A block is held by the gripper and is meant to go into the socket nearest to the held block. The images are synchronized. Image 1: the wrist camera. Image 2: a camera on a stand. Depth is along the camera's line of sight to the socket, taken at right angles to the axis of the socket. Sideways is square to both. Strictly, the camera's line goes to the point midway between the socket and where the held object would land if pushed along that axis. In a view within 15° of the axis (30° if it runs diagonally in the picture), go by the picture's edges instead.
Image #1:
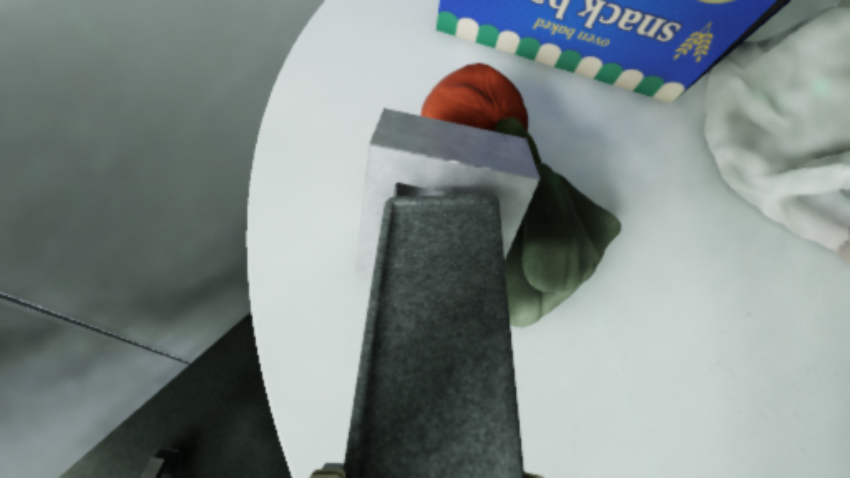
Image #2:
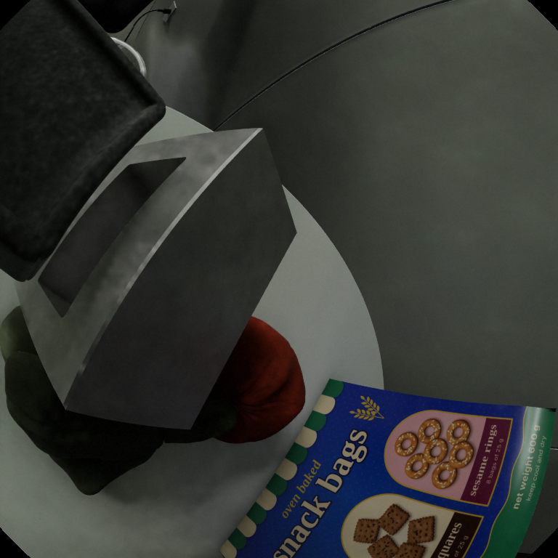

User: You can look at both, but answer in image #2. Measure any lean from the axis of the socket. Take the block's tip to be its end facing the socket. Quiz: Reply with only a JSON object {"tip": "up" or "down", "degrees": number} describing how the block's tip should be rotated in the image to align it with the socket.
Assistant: {"tip": "down", "degrees": 6}

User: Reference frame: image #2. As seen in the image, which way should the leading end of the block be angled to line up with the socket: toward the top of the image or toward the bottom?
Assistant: bottom

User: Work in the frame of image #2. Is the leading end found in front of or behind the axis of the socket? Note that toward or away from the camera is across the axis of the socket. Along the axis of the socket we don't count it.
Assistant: in front

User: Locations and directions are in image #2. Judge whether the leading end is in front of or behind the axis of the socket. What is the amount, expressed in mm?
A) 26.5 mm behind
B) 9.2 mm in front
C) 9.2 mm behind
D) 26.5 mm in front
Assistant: B

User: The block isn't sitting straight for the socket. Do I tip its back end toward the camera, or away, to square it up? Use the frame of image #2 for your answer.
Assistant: Toward

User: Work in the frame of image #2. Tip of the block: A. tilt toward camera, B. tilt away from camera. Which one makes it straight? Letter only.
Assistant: B

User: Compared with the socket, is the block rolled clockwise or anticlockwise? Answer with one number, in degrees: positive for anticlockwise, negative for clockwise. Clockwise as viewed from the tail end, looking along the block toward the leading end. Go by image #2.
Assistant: 16

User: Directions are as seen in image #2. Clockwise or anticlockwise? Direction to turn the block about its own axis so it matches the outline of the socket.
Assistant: clockwise
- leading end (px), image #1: (443, 217)
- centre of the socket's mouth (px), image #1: (441, 222)
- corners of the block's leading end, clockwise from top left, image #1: (388, 195), (495, 191), (493, 238), (399, 240)
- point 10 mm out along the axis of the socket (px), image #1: (441, 234)
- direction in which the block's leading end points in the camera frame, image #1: [0.05, -0.79, 0.62]
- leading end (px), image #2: (89, 194)
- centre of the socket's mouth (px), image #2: (98, 220)
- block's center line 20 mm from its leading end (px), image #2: (34, 141)
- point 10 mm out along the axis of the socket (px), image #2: (76, 196)
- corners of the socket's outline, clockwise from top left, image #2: (129, 163), (188, 157), (62, 321), (37, 279)
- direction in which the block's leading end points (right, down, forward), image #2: [0.47, 0.52, 0.72]
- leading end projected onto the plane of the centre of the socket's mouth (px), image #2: (114, 221)
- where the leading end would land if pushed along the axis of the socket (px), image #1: (444, 205)

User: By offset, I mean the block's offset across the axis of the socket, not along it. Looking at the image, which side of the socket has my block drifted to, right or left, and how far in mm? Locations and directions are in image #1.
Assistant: Right, 0.7 mm

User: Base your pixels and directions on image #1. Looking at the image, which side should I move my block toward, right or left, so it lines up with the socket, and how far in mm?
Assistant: Left, 0.7 mm

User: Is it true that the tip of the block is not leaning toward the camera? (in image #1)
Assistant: No

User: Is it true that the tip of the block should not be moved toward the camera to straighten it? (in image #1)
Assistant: Yes
